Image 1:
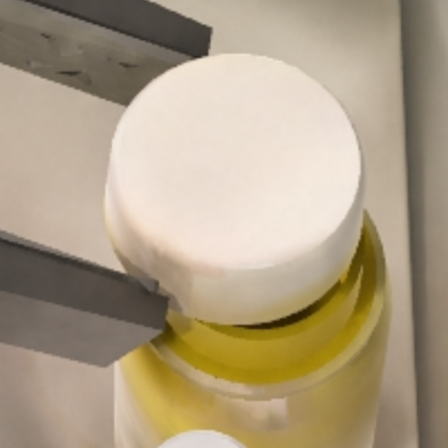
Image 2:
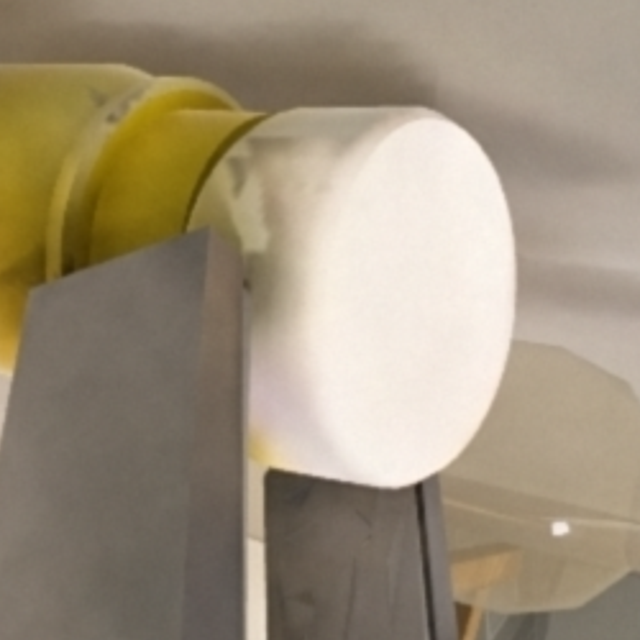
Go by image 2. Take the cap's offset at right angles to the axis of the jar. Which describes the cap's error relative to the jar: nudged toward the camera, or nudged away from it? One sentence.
It's nudged toward the camera.
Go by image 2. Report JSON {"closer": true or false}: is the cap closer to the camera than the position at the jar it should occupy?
{"closer": true}
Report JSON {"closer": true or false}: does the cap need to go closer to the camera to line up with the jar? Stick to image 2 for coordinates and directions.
{"closer": false}
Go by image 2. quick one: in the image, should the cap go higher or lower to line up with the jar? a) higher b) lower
a
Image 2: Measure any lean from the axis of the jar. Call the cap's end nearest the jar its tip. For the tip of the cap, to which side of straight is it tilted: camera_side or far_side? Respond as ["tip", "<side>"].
["tip", "far_side"]
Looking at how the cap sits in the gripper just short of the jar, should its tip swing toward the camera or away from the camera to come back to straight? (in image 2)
Its tip should swing 5° toward the camera.
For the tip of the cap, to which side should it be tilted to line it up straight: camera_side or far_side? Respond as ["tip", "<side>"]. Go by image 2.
["tip", "camera_side"]
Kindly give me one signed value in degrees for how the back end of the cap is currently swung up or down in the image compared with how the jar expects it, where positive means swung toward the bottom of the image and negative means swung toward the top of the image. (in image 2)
-3°
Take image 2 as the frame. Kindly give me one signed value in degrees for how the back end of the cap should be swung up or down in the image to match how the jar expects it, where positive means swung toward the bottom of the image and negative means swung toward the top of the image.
+3°
